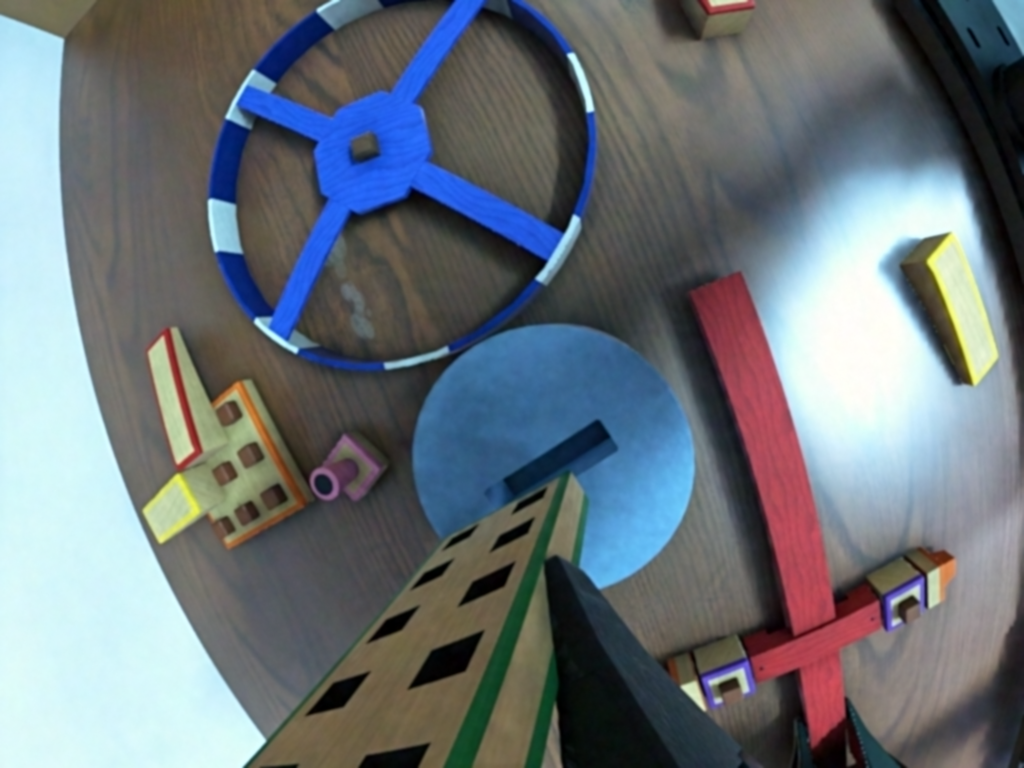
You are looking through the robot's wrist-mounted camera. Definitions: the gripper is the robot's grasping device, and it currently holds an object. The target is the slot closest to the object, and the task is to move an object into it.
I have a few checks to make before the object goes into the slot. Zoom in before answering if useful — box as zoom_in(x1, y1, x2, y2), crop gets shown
zoom_in(260, 278, 750, 768)
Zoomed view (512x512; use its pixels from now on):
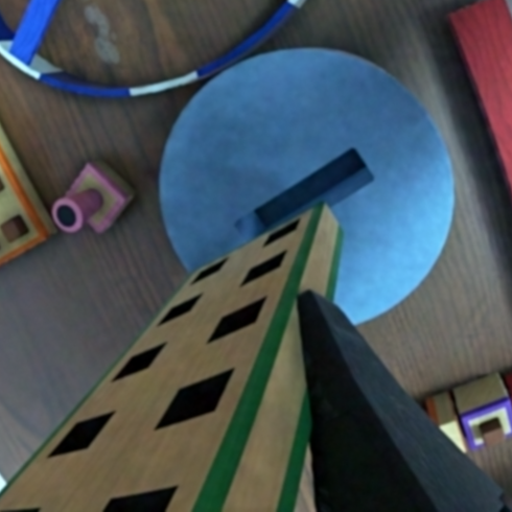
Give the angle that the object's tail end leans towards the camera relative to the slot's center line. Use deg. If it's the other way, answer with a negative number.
1
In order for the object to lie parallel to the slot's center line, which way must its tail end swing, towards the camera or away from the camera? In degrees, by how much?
Away, 1 deg
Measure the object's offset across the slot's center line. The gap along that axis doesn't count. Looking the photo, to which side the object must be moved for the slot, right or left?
Right
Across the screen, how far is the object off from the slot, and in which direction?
6.8 mm to the left
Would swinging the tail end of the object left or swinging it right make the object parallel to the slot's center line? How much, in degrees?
Right, 2 deg
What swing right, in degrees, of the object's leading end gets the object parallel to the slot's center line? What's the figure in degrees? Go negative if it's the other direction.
-2
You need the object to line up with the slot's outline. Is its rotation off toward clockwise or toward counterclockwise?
It's off toward clockwise.
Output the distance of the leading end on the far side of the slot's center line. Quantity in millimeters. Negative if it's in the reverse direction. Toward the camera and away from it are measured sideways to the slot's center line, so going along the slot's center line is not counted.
15.0
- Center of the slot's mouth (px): [302, 202]
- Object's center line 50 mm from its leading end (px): [232, 313]
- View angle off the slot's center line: 19 deg
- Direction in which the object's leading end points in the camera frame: [0.20, -0.10, 0.98]
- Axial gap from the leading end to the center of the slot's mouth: 31.8 mm
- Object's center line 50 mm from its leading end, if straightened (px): [236, 318]
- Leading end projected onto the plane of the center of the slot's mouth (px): [276, 226]
